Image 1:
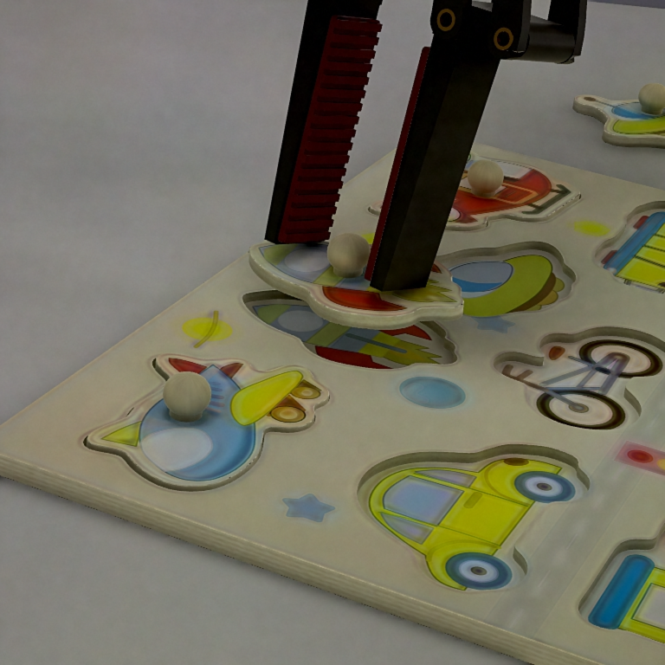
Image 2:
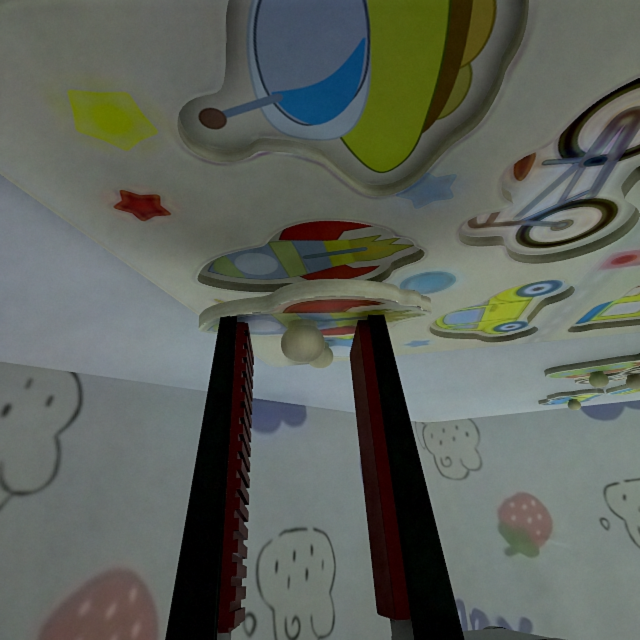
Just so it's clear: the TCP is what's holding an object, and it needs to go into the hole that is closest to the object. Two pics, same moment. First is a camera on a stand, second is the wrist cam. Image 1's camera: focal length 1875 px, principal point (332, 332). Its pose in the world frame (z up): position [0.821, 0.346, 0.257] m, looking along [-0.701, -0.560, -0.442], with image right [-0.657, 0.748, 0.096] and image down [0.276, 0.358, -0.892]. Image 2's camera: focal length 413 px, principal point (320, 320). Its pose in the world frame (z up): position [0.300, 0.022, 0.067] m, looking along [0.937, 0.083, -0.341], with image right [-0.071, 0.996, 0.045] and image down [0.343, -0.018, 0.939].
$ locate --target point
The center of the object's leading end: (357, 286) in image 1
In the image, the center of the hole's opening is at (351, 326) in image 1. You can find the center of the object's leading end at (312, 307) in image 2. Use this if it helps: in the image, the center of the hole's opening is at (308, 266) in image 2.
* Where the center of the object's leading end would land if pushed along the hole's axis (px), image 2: (310, 266)
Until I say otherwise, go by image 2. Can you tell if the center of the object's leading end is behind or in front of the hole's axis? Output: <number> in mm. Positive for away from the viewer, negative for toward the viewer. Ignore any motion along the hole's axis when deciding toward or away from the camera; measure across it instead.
0.0
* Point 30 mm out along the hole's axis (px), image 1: (361, 236)
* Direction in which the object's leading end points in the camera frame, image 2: [-0.03, -0.97, 0.26]
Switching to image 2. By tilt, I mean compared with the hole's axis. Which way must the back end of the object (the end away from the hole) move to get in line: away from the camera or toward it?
Toward it
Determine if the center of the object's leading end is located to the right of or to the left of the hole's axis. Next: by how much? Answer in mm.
0.6 mm right
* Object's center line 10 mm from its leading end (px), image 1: (358, 257)
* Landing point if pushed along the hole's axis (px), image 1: (352, 327)
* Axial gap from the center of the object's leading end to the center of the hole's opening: 13.8 mm
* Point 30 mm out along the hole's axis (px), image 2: (312, 359)
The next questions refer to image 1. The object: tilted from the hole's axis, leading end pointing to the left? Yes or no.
No
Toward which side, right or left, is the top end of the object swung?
left
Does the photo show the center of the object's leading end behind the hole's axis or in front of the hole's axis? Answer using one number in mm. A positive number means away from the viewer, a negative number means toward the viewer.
-0.4
